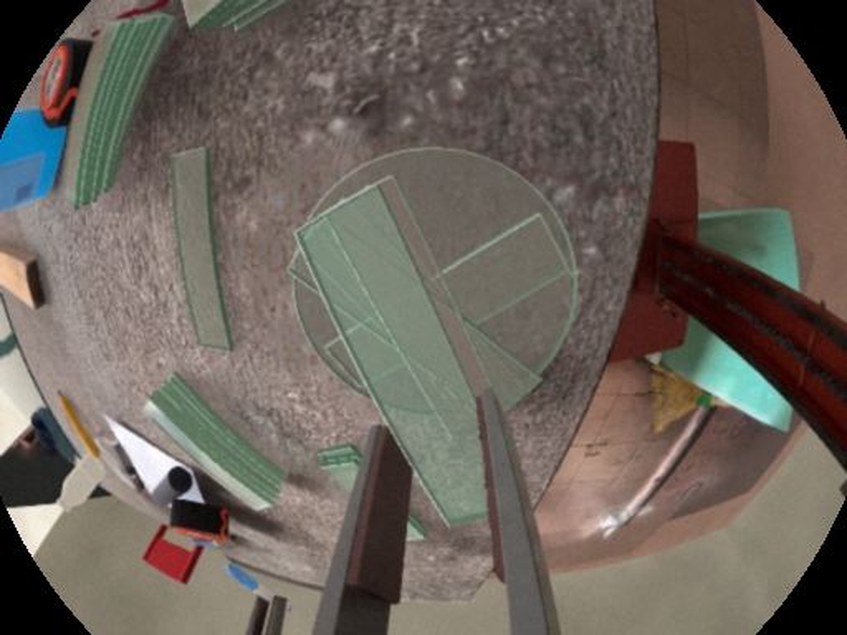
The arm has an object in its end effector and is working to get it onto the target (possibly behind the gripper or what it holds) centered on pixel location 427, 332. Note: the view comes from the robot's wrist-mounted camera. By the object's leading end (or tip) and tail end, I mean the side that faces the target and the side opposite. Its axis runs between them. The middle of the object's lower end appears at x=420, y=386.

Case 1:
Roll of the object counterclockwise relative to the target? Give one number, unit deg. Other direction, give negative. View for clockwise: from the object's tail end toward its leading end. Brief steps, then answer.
Across its leading end, its midline runs from x=380, y=399 to x=463, y=370
Matched to the target, that would run from x=380, y=399 to x=463, y=370
So it's rolled about 0°
Answer: 0
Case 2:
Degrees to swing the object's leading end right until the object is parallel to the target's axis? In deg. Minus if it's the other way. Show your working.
Leading end at x=420, y=386
10 mm back along its center line: x=414, y=400
If it were straight, that would be at x=417, y=407
The difference has a component of 3.7 px left
At about 3.47 px/mm, that's 3.7 / 3.47 = 1.1 mm
Its tail end leans asin(1.1 / 10) = 6° that way, so its leading end points right
Answer: -6
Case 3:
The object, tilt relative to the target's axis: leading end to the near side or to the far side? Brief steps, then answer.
If it were straight, the object would be seen about 38° from end-on
It's seen about 27° from end-on
Its tail end leans 38 - 27 = 11° to the near side, so its leading end points to the far side
Answer: far side
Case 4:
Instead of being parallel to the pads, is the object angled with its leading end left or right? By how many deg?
Hard to tell from this view: somewhere between 15 degrees left and 13 degrees right. I'd look again from closer, or from another side.
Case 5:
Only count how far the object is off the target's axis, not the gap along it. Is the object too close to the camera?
No.
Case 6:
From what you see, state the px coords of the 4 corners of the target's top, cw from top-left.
x=320, y=213, x=390, y=174, x=507, y=420, x=451, y=438
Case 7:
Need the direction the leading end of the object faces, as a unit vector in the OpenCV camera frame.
[0.15, -0.22, 0.96]
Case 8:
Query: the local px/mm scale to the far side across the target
2.2
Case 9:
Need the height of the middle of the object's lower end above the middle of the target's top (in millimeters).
32.2 mm
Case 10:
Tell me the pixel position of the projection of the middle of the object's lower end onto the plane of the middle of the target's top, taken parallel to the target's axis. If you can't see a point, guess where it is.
x=426, y=337
